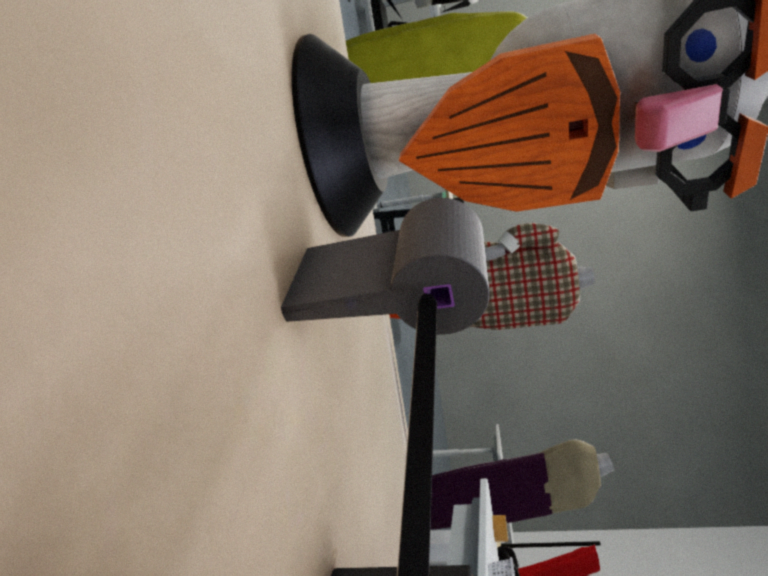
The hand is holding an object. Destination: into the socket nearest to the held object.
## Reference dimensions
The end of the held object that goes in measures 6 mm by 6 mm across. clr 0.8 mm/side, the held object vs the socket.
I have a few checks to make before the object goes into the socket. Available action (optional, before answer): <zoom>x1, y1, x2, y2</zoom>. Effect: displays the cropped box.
<zoom>370, 250, 470, 350</zoom>
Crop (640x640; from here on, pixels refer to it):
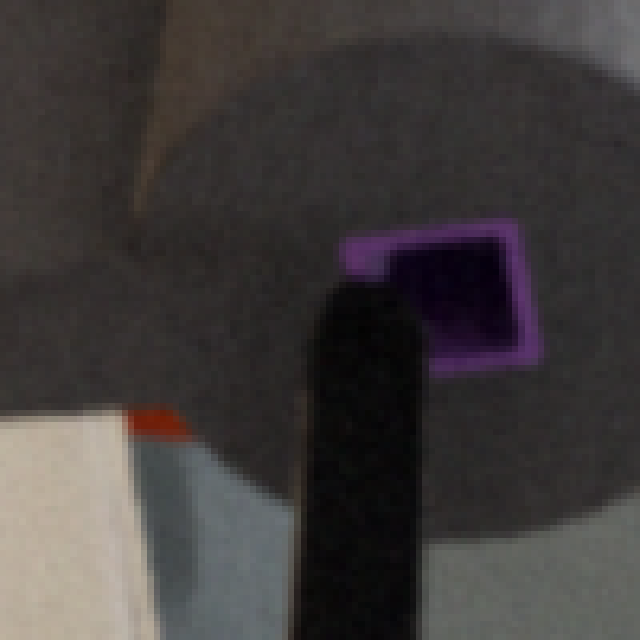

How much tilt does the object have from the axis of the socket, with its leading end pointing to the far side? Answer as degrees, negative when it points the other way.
-1.5

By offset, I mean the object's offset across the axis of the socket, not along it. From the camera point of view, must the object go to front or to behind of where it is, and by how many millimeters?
To behind, 1.5 mm

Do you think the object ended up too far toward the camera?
Yes

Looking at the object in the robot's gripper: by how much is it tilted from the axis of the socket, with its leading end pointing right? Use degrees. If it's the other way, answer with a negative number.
-0.2

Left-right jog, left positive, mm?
-3.8 mm

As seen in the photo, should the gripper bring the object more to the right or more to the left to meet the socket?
It should bring it more to the right.

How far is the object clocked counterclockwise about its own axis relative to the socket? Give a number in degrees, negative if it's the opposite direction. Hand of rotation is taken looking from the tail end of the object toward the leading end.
-15.7

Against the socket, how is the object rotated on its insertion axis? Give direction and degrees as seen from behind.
Clockwise 15.7°

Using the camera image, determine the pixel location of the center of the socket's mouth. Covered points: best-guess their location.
[441, 301]

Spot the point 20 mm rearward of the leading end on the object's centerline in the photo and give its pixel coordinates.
[356, 550]

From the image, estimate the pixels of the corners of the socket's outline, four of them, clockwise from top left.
[359, 252], [501, 234], [523, 350], [383, 366]

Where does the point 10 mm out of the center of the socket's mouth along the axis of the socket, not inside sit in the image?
[438, 416]

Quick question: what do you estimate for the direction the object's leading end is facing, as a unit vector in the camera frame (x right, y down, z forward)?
[0.10, -0.59, 0.80]

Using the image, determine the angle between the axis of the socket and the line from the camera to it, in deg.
35.6°

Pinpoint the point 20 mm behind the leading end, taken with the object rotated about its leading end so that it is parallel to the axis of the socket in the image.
[355, 541]

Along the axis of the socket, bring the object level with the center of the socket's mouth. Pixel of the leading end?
[371, 274]

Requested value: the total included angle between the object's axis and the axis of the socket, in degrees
1.5°
